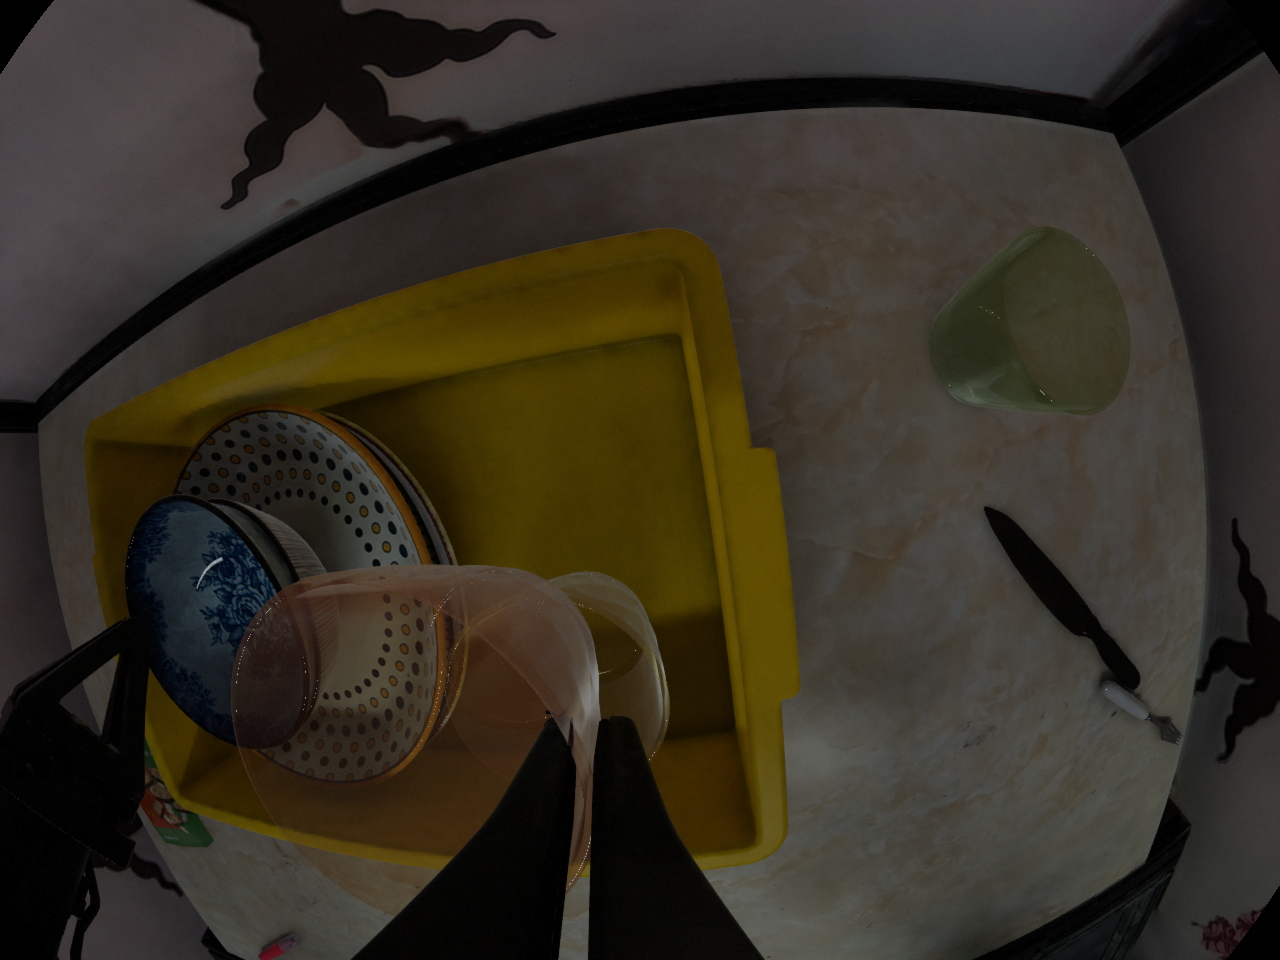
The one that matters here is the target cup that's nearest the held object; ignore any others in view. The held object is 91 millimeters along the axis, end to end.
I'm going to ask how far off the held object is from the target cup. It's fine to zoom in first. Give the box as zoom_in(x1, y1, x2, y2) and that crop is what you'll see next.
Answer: zoom_in(200, 400, 720, 920)
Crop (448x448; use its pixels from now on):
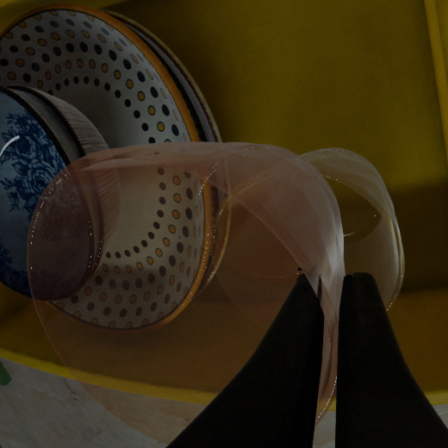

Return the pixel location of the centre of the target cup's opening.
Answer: (303, 263)

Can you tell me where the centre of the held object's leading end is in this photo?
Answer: (265, 218)

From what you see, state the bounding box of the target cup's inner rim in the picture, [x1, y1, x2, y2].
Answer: [214, 174, 399, 339]

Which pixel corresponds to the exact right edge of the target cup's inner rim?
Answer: (399, 267)

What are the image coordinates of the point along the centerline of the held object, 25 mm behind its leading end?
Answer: (245, 238)

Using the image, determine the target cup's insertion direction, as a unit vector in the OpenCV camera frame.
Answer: [0.06, -0.04, 1.00]

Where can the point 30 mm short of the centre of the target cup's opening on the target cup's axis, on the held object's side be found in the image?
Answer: (285, 299)

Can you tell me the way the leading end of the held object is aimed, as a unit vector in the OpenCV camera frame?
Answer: [0.04, 0.02, 1.00]

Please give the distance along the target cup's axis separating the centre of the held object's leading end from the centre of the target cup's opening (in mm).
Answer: 2

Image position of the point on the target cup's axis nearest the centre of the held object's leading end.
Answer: (301, 265)

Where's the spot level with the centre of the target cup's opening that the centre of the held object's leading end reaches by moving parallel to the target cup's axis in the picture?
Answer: (267, 216)

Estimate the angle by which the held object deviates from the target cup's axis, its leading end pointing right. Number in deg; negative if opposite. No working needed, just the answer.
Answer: -1

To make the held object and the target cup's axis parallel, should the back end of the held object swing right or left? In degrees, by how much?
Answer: 1° left

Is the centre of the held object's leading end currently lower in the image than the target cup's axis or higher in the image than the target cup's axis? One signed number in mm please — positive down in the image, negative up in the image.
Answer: -20

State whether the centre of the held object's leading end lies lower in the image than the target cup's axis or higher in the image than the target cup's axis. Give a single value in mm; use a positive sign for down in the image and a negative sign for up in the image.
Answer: -20

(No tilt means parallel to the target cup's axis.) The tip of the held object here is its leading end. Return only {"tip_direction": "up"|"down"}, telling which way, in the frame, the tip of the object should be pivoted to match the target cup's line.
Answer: {"tip_direction": "up"}
